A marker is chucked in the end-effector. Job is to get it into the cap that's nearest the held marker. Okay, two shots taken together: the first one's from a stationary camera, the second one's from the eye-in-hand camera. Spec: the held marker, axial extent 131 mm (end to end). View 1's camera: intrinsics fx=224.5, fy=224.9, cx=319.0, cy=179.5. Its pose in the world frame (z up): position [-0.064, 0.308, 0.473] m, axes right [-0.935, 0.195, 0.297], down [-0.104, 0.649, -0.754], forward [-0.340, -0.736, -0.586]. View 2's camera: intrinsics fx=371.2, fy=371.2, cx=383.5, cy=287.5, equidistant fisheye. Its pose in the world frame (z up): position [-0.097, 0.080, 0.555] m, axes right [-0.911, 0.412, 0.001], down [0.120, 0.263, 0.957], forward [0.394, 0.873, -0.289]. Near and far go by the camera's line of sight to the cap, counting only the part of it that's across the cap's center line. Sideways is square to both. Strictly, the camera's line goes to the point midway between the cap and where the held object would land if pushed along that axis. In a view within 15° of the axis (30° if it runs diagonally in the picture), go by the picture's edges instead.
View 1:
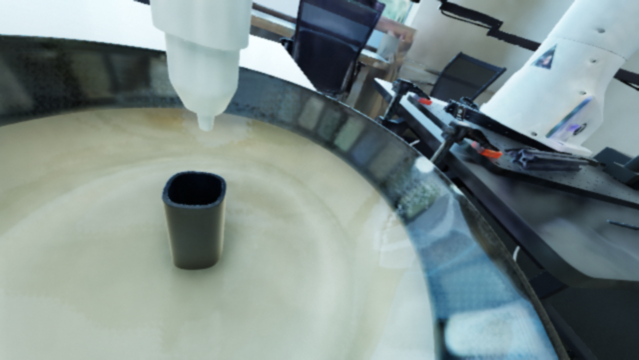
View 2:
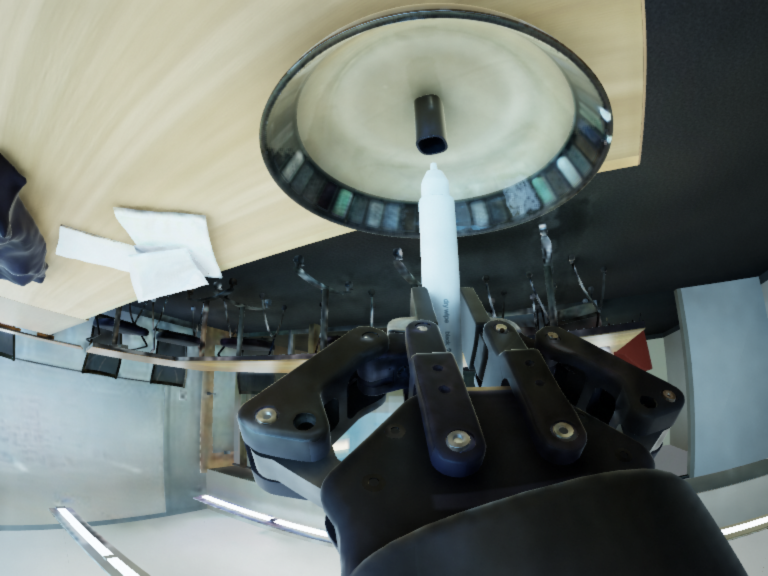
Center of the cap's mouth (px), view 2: (431, 145)
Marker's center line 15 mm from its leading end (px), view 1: (205, 79)
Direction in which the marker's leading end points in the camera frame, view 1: [-0.29, 0.75, 0.60]
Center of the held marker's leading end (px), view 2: (433, 163)
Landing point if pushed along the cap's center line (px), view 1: (206, 175)
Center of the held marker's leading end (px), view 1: (206, 129)
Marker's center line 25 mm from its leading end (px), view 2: (436, 202)
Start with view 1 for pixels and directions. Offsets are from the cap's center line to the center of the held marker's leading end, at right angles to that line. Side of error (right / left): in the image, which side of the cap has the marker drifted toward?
Right
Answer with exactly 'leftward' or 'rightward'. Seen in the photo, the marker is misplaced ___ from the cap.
rightward
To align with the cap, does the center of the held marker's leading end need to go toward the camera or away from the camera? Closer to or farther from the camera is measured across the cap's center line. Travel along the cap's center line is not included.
Toward
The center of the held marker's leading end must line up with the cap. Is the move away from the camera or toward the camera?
Toward
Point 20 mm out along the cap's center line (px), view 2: (434, 173)
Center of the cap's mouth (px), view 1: (196, 188)
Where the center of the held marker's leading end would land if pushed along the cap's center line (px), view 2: (431, 138)
